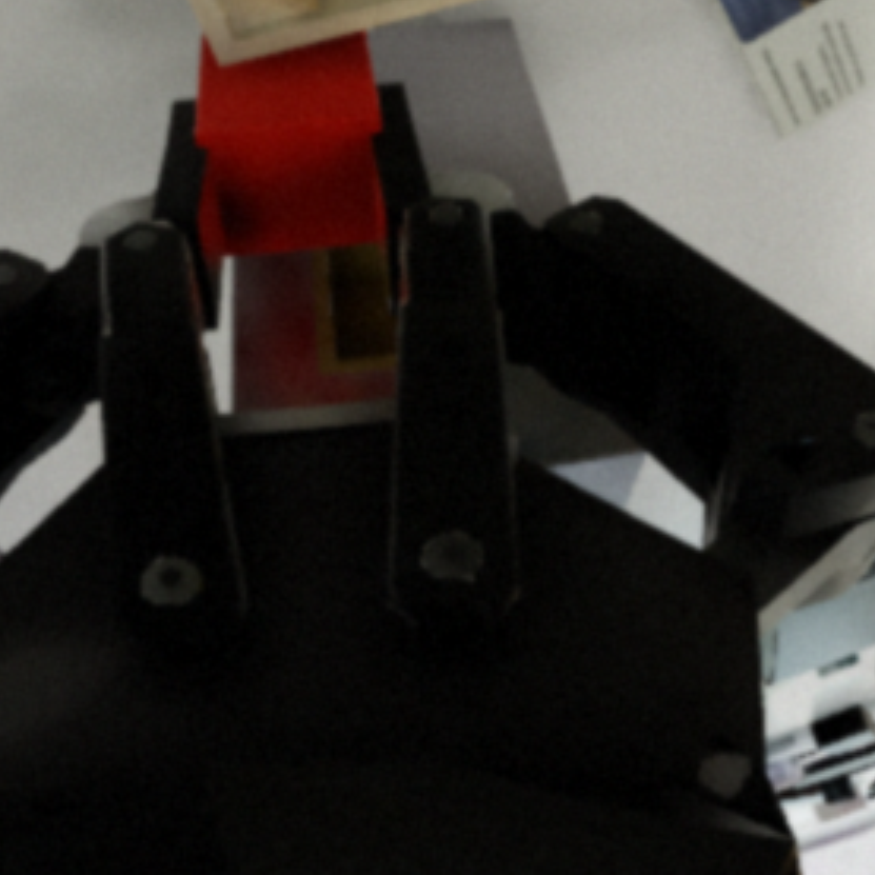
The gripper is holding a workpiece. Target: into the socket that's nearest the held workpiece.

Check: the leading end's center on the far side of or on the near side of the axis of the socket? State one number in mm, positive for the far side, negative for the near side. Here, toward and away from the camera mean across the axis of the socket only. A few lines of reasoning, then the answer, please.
Leading end at (298,195), socket at (410,283)
Gap along the axis ≈ 13.9 mm
Pushed straight in, it lands at (303,244)
Its miss has a component of 46.0 px to the far side
Scale that way ≈ 4.03 px/mm
Offset = 46.0 / 4.03 = 11.4 mm
Answer: 11.4
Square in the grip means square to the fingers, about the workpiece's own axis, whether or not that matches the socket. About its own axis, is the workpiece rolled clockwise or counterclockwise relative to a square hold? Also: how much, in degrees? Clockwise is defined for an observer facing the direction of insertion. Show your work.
Across its leading end, its midline runs from (218,202) to (377,188)
Square in the fingers, that would run from (218,201) to (377,188)
So it's rolled about 0°
Answer: 0°
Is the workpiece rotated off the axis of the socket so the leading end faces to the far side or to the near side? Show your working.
Leading end at (298,195)
20 mm back along its center line: (288,109)
If it were straight, that would be at (288,115)
The difference has a component of 6.4 px to the far side
At about 3.87 px/mm, that's 6.4 / 3.87 = 1.7 mm
Its rear end leans asin(1.7 / 20) = 5° that way, so its leading end points to the near side
Answer: near side
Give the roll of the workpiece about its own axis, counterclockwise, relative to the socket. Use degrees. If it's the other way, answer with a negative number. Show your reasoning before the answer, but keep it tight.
Across its leading end, its midline runs from (218,202) to (377,188)
Matched to the socket, that would run from (218,201) to (377,188)
So it's rolled about 1° counterclockwise
Answer: 1
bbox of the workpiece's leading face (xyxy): [217, 137, 386, 259]
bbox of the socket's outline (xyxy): [323, 212, 506, 360]
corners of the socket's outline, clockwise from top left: (323,227), (477,212), (506,342), (333,360)
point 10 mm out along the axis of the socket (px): (409,248)
